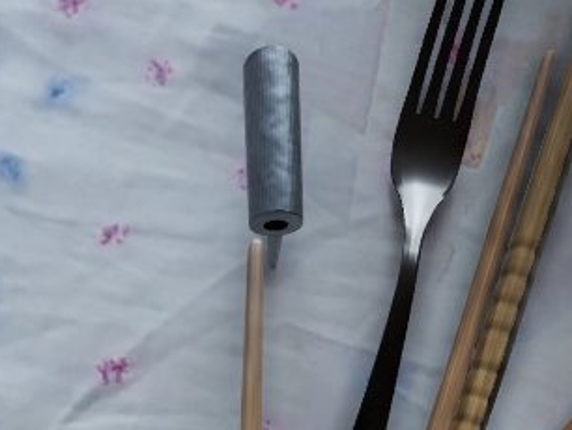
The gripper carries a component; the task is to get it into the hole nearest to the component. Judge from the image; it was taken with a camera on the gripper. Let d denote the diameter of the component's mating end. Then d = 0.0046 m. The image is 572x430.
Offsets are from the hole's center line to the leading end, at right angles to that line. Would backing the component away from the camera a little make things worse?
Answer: No

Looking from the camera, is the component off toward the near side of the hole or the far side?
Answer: Near side

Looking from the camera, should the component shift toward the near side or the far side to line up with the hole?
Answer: Far side

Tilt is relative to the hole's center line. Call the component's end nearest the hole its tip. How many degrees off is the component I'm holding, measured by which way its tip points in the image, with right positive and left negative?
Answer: 4°

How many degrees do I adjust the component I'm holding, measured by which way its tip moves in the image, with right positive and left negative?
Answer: -4°

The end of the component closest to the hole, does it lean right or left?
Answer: It leans right.

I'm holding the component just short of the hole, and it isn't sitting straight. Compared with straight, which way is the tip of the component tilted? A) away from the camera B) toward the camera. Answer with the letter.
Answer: B

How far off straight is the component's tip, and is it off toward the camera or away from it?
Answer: 4°, toward the camera

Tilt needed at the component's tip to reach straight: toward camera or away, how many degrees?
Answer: Away, 4°

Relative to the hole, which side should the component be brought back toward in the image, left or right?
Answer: Right

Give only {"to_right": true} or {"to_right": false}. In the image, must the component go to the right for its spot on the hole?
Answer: {"to_right": true}

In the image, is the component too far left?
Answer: Yes
